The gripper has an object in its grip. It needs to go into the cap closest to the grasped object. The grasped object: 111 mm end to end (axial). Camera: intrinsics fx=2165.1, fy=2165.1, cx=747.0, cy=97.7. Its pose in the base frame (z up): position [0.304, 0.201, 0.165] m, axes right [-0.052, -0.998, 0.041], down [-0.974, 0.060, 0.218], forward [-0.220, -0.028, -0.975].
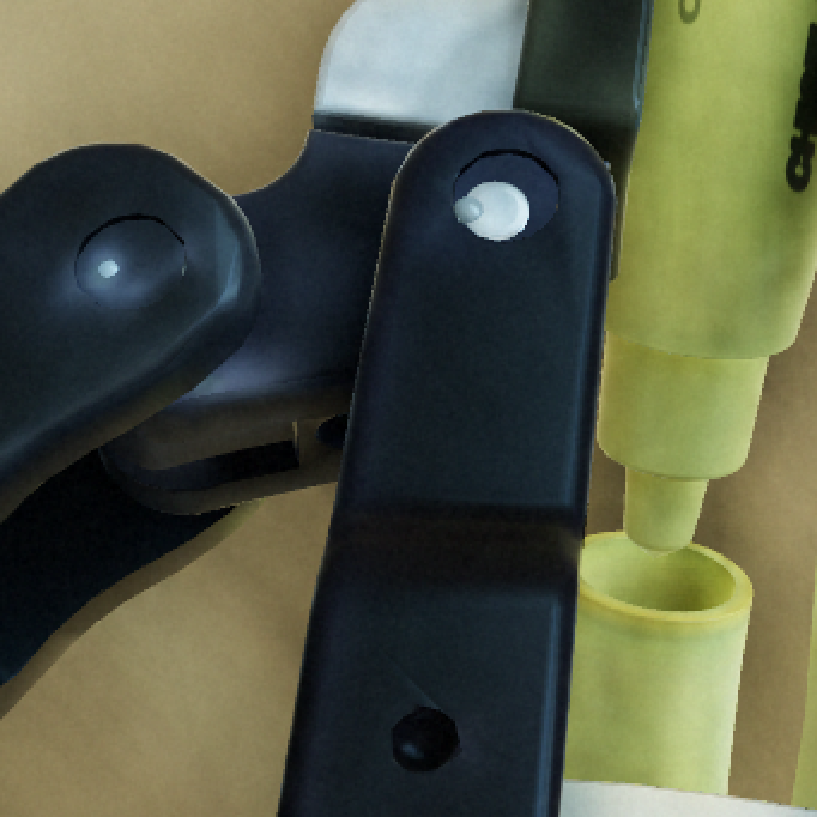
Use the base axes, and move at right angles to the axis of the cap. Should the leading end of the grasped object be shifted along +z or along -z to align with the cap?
-z
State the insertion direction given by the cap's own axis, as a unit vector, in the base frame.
[-0.97, 0.23, 0.00]
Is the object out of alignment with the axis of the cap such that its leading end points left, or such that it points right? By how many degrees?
1.5° right
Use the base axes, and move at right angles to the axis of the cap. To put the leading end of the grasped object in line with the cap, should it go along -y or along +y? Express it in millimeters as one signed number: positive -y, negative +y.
0.6
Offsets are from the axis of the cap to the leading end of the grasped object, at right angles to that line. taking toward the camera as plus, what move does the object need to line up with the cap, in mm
-3.5 mm
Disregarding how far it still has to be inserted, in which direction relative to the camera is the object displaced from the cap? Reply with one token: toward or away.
toward
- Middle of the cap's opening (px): (656, 573)
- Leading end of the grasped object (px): (653, 559)
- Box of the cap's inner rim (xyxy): [576, 538, 735, 611]
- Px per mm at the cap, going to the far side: 5.5
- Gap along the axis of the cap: 2.8 mm
